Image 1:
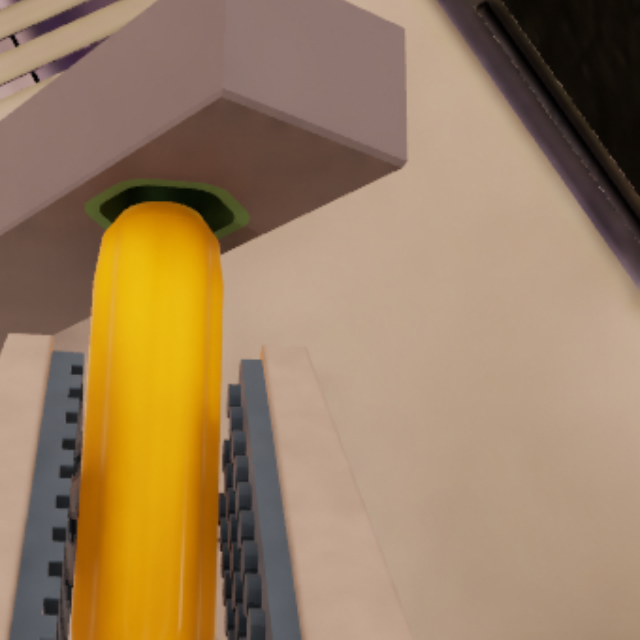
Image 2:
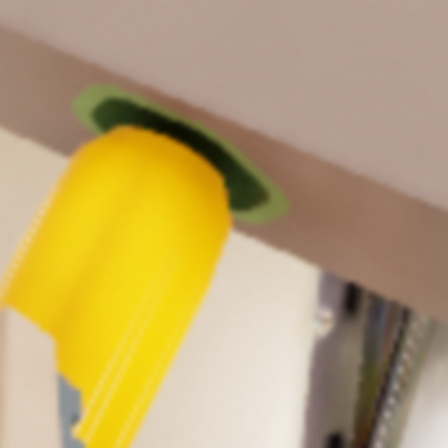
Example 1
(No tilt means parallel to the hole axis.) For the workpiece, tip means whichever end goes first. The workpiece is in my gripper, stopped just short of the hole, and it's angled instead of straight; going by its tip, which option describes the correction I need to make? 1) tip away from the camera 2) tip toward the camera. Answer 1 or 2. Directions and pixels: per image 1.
2
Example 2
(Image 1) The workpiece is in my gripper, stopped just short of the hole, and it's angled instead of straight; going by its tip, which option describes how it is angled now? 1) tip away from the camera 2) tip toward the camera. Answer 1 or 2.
1
